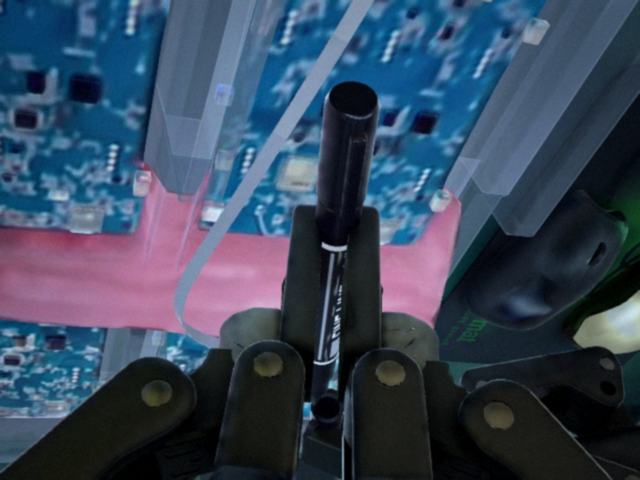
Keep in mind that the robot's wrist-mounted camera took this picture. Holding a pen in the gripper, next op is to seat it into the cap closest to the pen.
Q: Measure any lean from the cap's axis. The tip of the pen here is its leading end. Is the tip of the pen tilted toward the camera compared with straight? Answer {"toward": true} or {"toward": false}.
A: {"toward": false}
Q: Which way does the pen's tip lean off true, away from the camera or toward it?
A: Away
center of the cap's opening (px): [327, 407]
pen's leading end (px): [314, 404]
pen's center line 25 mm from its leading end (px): [318, 371]
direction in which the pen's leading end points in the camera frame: [-0.06, 0.58, 0.81]
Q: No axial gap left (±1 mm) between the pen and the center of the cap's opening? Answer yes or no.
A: yes
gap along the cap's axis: 0.8 mm
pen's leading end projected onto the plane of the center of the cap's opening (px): [313, 405]
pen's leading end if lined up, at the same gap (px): [327, 406]
